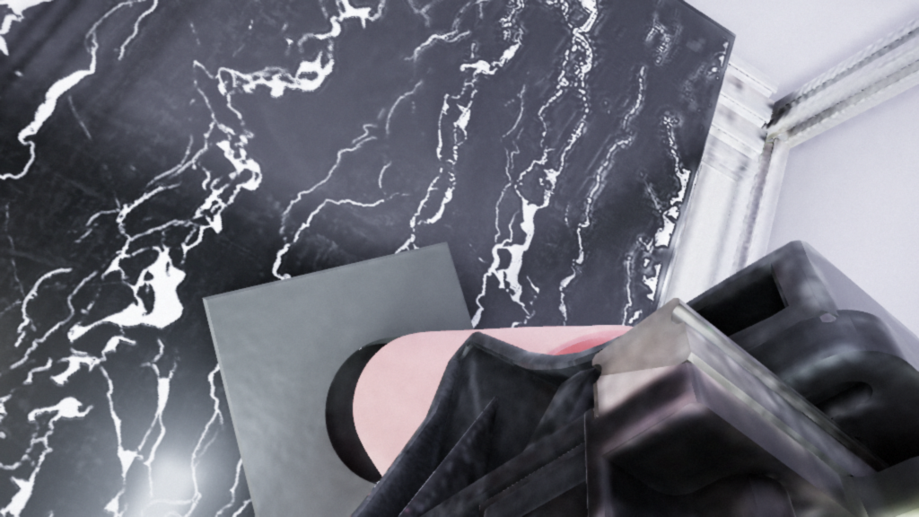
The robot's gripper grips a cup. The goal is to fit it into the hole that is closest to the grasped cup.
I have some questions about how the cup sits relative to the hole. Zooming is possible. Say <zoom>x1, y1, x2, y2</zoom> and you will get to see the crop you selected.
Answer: <zoom>220, 197, 540, 517</zoom>
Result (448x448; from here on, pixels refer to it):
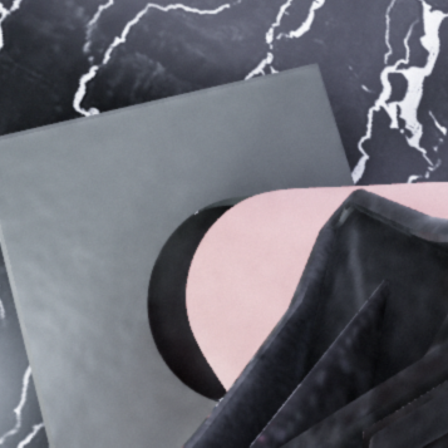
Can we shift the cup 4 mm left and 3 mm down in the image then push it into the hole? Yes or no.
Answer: No. Tilt the cup's back end 7° left and 13° up in the image, pivoting on its leading end. Then make that move, and guide it straight in.
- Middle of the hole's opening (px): [250, 298]
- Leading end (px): [278, 286]
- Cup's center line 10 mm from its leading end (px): [291, 292]
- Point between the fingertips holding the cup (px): [401, 206]
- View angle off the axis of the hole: 14°
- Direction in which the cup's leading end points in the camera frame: [-0.43, 0.01, 0.90]
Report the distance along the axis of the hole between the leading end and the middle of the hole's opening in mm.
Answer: Unclear from nearly end-on: probably 1 to 32 mm. A side view would settle it.
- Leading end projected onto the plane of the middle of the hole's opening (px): [263, 288]
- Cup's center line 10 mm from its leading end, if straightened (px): [287, 285]
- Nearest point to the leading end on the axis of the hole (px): [265, 296]
